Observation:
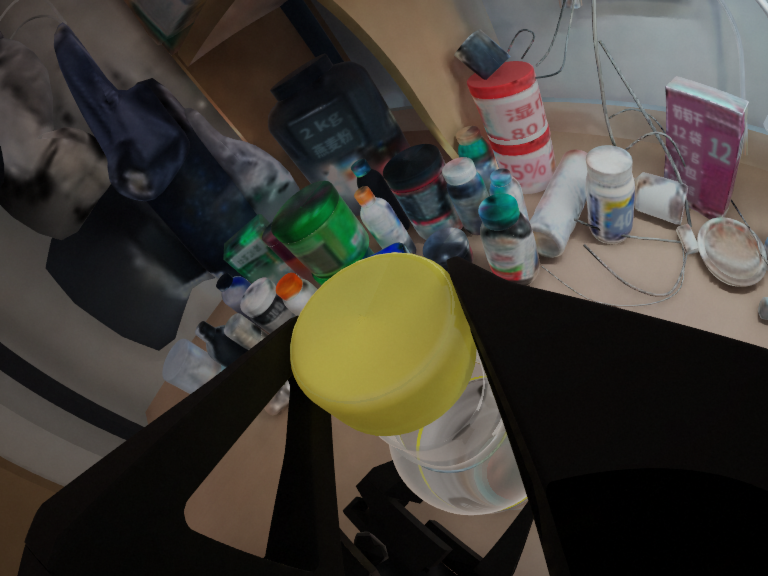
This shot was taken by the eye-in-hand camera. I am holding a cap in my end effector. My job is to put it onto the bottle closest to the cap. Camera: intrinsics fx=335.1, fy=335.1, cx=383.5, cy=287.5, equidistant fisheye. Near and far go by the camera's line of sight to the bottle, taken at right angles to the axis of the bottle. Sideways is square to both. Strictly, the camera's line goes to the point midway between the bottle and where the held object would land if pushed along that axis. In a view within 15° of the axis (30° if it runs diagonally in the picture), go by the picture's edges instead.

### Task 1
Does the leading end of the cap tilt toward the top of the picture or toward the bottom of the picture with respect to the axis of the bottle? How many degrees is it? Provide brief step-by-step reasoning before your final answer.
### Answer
Leading end at (395, 358)
10 mm back along its center line: (379, 337)
If it were straight, that would be at (376, 340)
The difference has a component of 4.1 px toward the top of the picture
At about 4.31 px/mm, that's 4.1 / 4.31 = 1.0 mm
Its back end leans asin(1.0 / 10) = 6° that way, so its leading end points toward the bottom of the picture
Answer: down, 6 degrees

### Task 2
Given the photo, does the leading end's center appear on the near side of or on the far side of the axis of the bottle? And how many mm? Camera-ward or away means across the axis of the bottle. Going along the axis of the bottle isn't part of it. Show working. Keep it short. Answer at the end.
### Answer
Leading end at (395, 358), bottle at (422, 385)
Gap along the axis ≈ 12.2 mm
Pushed straight on, it lands at (414, 375)
Its miss has a component of 12.5 px to the far side
Scale that way ≈ 3.04 px/mm
Offset = 12.5 / 3.04 = 4.1 mm
Answer: far side, 4.1 mm

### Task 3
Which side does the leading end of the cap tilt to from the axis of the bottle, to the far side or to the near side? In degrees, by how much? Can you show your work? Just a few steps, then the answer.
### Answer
Leading end at (395, 358)
10 mm back along its center line: (379, 337)
If it were straight, that would be at (376, 340)
The difference has a component of 0.2 px to the near side
At about 3.26 px/mm, that's 0.2 / 3.26 = 0.1 mm
Its back end leans asin(0.1 / 10) = 1° that way, so its leading end points to the far side
Answer: far side, 1 degree

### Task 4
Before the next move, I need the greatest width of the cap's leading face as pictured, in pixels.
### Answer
163 px

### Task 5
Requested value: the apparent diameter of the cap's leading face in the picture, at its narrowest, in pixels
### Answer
131 px

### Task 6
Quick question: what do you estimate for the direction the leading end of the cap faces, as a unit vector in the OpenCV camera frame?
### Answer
[0.39, 0.63, 0.67]

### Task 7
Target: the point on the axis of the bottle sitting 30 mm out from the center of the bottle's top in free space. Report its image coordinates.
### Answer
(367, 336)
